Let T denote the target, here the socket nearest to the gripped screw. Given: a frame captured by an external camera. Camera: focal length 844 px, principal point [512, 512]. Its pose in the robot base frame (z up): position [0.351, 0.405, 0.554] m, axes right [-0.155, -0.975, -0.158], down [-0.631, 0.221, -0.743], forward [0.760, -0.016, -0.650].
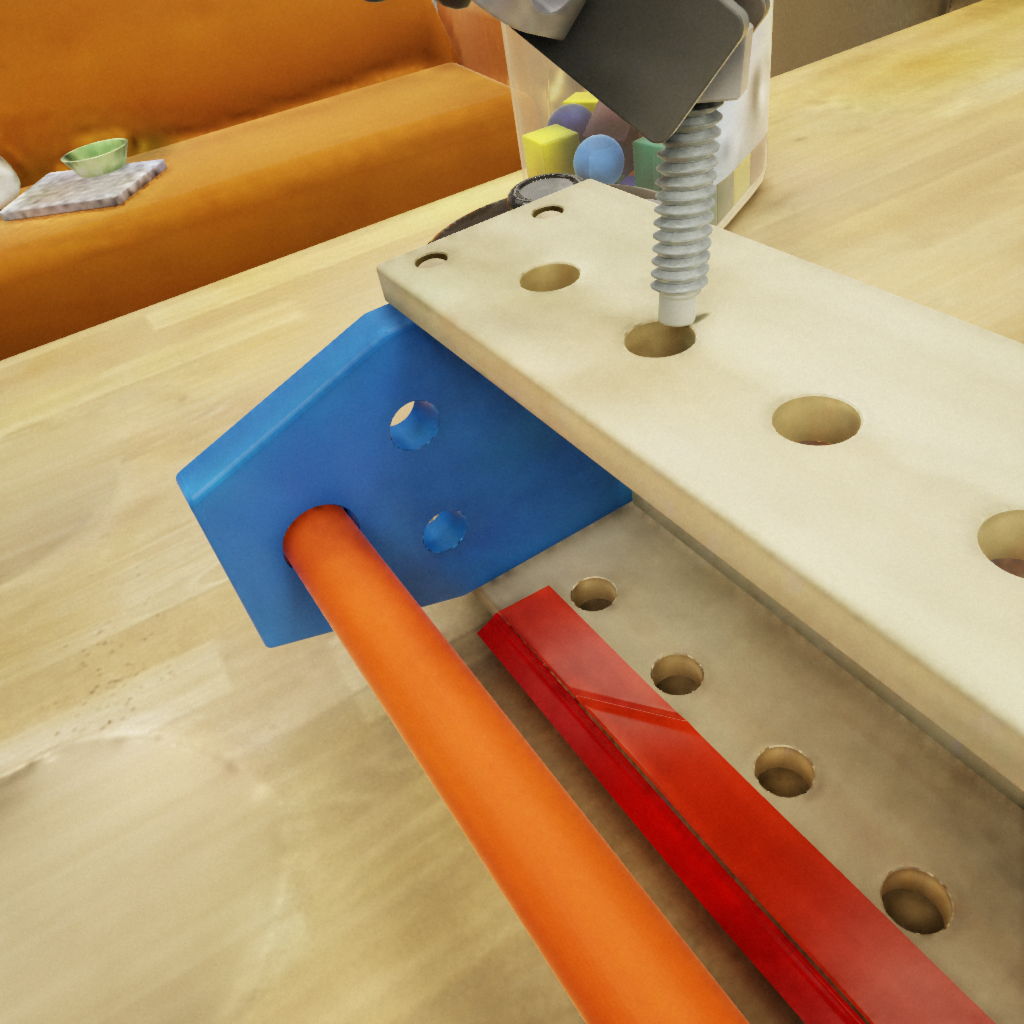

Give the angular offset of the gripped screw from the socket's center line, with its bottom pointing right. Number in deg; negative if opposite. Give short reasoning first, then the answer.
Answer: Bottom at [676, 320]
30 mm back along its center line: [687, 162]
If it were straight, that would be at [670, 169]
The difference has a component of 17.3 px right
At about 5.75 px/mm, that's 17.3 / 5.75 = 3.0 mm
Its top leans asin(3.0 / 30) = 6° that way, so its bottom points left
Final answer: -6
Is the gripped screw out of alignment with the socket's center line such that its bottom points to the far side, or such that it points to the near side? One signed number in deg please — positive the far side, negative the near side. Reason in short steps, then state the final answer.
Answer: If it were straight, the gripped screw would be seen about 61° from end-on
It's seen about 68° from end-on
Its top leans 68 - 61 = 7° to the far side, so its bottom points to the near side
Final answer: -7
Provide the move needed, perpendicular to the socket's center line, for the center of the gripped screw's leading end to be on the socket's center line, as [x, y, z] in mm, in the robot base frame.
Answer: [0.8, 3.4, 0.0]
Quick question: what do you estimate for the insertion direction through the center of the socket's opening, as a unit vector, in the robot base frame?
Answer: [0.00, 0.00, -1.00]
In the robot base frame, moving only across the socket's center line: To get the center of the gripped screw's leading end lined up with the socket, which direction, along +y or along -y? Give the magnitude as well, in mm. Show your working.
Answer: Move right ≈ -3.4 mm, along [-0.27, -0.96, 0.00]
Move to the far side ≈ -0.2 mm, along [0.96, -0.27, 0.00]
y: -3.4 × -0.96 + -0.2 × -0.27 = 3.3 mm
Final answer: 3.3 mm +y
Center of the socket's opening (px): [659, 337]
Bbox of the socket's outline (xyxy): [623, 319, 695, 356]
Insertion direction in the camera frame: [0.16, 0.74, 0.65]
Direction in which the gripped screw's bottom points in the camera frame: [0.04, 0.82, 0.56]
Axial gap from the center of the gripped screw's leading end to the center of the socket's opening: 3.4 mm
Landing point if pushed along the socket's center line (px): [676, 336]
